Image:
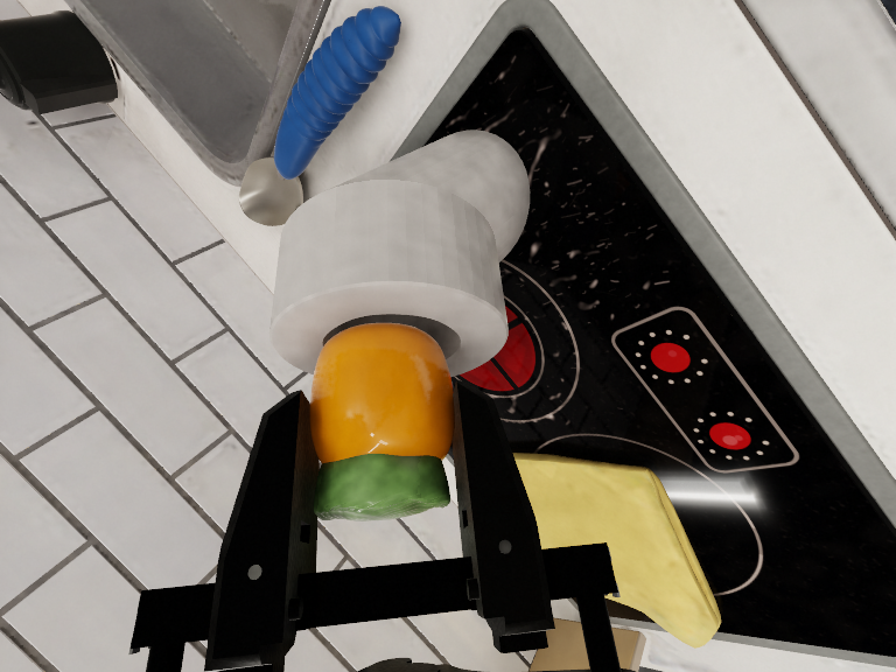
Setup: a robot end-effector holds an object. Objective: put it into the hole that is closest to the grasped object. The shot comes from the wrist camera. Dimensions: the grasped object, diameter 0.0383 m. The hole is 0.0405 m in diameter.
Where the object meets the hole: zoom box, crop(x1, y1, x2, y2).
crop(180, 220, 580, 620)
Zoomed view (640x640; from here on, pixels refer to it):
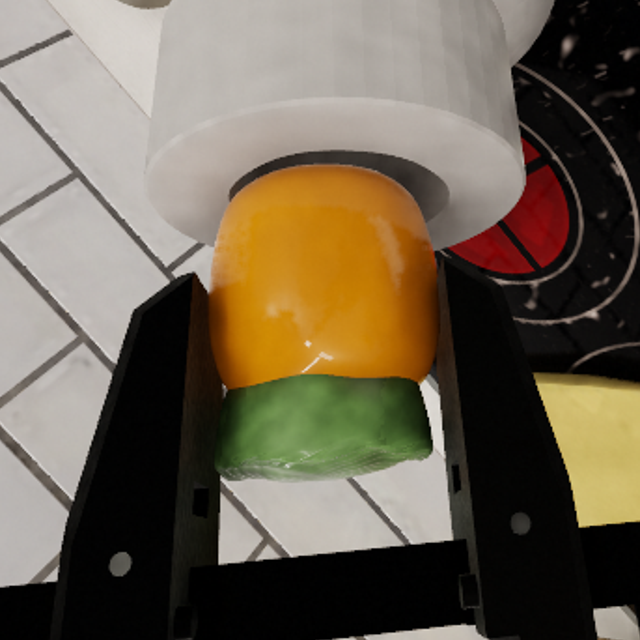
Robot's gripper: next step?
Move the object 2.8 mm right and 4.2 mm away from the camera. Then push it straight in.
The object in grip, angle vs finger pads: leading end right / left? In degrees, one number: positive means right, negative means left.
+1
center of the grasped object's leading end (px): (325, 194)
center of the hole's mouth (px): (341, 202)
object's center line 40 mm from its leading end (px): (326, 425)
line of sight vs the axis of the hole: 65 degrees
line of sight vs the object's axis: 66 degrees
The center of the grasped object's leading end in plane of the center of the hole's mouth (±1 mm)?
yes
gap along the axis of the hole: 0.4 mm
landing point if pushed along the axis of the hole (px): (325, 192)
